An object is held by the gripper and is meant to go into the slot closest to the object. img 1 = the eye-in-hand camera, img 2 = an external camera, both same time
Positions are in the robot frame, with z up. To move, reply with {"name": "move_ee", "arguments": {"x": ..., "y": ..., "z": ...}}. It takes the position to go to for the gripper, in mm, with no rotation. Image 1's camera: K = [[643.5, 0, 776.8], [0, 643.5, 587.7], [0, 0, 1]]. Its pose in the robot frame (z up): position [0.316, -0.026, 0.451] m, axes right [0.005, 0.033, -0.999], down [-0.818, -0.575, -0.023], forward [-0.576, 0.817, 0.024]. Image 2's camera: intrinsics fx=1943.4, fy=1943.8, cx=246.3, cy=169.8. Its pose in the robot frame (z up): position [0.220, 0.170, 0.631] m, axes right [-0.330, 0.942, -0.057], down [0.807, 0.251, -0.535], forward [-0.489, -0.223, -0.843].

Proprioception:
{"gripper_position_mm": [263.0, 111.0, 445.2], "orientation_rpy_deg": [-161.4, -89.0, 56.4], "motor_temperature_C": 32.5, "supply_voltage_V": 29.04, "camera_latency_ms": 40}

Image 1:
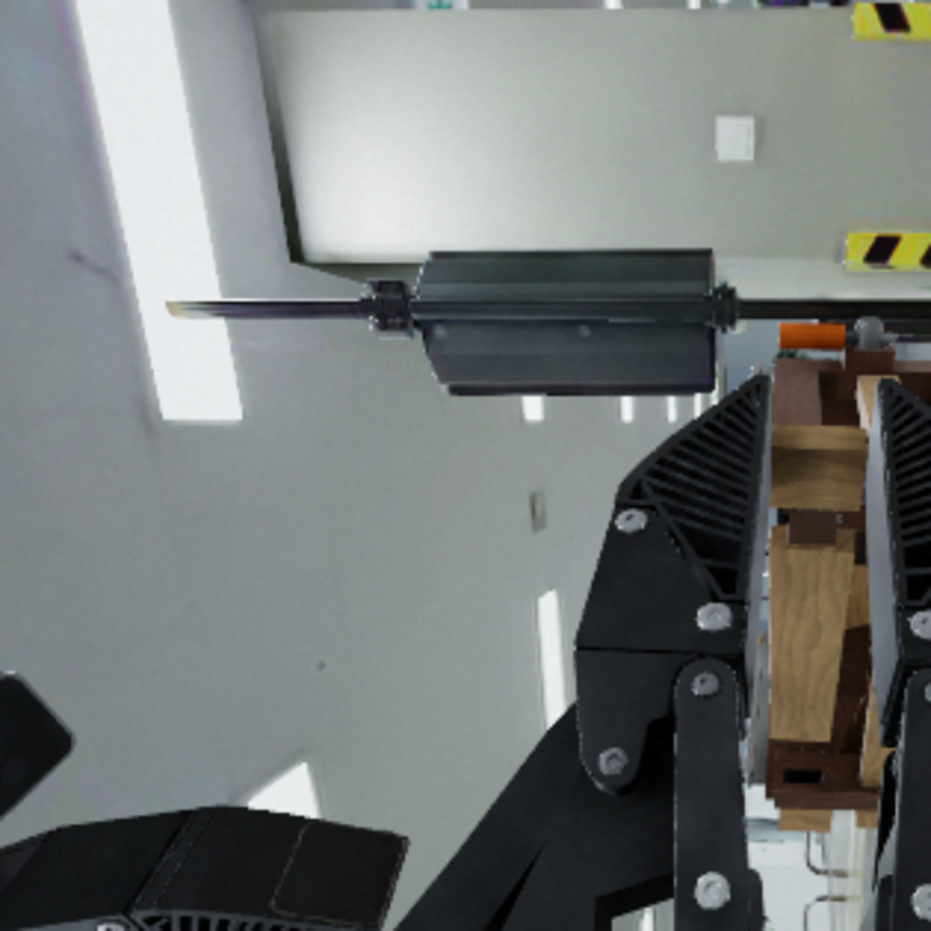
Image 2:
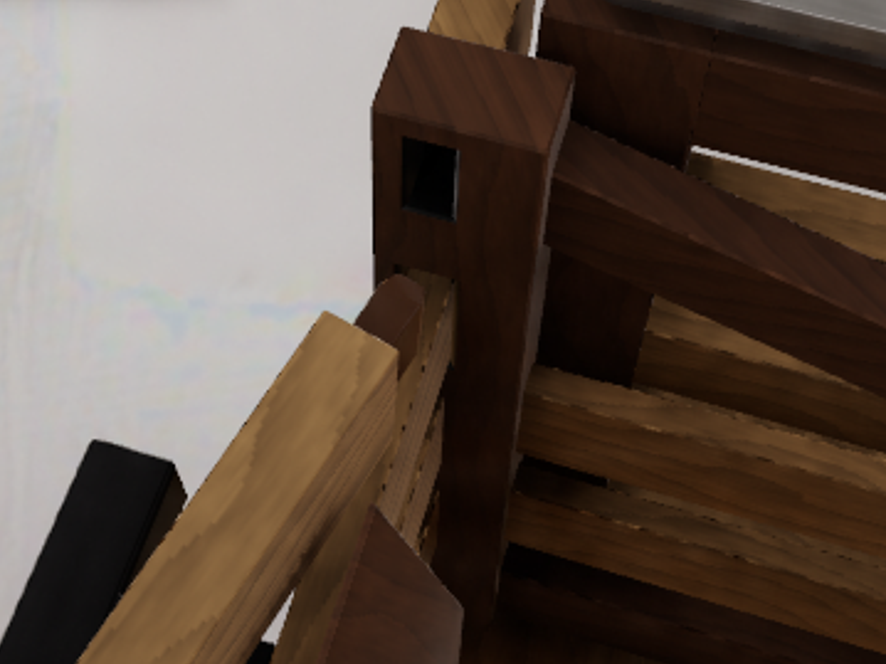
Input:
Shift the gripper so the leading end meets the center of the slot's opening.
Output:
{"name": "move_ee", "arguments": {"x": 246.5, "y": 108.3, "z": 443.3}}
